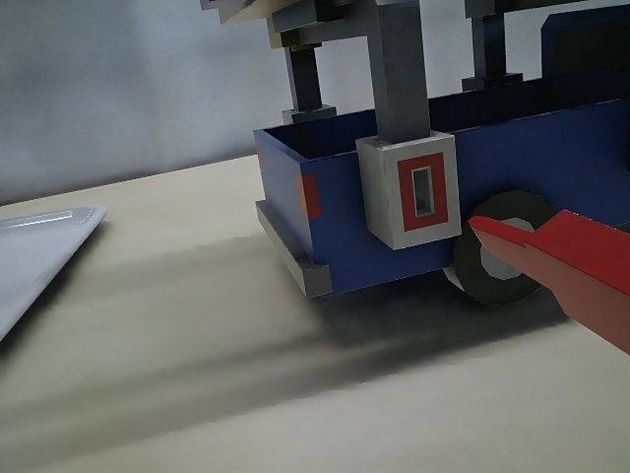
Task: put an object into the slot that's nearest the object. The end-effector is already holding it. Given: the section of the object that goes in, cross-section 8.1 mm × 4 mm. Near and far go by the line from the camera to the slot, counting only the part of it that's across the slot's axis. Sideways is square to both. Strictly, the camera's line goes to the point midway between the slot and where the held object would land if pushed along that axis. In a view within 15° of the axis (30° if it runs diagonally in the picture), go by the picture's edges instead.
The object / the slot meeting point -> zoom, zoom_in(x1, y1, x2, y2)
zoom_in(370, 90, 580, 300)
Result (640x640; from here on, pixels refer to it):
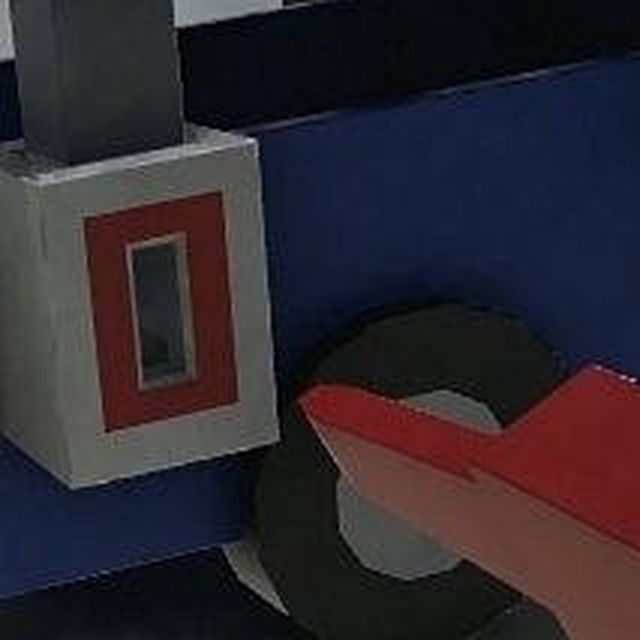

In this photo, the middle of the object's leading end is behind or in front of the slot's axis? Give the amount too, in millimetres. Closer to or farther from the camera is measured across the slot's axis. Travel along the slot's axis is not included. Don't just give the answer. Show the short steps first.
Leading end at [323, 421], slot at [162, 312]
Gap along the axis ≈ 31.5 mm
Pushed straight in, it lands at [160, 332]
Its miss has a component of 8.0 px away from the viewer
Scale that way ≈ 9.53 px/mm
Offset = 8.0 / 9.53 = 0.8 mm
So: Behind, 0.8 mm

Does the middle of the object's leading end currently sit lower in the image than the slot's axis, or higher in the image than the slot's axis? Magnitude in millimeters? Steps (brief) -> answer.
Leading end at [323, 421], slot at [162, 312]
Gap along the axis ≈ 31.5 mm
Pushed straight in, it lands at [160, 332]
Its miss has a component of 18.7 px toward the bottom of the picture
Scale that way ≈ 10.72 px/mm
Offset = 18.7 / 10.72 = 1.7 mm
So: Lower, 1.7 mm

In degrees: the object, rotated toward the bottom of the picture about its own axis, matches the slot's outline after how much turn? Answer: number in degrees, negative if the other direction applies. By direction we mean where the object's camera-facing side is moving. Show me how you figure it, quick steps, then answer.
Across its leading end, its midline runs from [311, 430] to [335, 411]
Matched to the slot, that would run from [309, 424] to [337, 418]
So it's rolled about 26° toward the bottom of the picture
So: -26

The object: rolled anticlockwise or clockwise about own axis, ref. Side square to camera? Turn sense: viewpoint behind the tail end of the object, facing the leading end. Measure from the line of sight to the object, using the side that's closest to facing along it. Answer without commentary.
Clockwise

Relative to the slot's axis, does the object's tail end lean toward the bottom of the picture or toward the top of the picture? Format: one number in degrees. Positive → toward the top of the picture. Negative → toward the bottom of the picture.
0

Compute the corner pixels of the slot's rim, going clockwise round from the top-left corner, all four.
[131, 247], [181, 237], [193, 375], [144, 386]

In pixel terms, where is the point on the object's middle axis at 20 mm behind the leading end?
[465, 500]

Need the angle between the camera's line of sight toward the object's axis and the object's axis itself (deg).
32°

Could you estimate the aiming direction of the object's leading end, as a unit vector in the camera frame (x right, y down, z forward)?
[-0.22, -0.28, 0.93]
